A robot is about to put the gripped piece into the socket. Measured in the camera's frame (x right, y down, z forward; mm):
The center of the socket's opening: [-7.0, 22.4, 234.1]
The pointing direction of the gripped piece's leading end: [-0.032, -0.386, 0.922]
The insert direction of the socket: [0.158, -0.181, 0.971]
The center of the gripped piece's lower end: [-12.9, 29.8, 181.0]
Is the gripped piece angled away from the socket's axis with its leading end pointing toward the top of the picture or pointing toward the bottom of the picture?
Up
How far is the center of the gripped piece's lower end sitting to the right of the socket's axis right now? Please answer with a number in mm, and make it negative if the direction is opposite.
3
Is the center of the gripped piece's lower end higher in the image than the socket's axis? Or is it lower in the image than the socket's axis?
Higher
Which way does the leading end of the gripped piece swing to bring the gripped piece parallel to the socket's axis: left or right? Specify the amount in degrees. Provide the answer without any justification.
11 degrees right
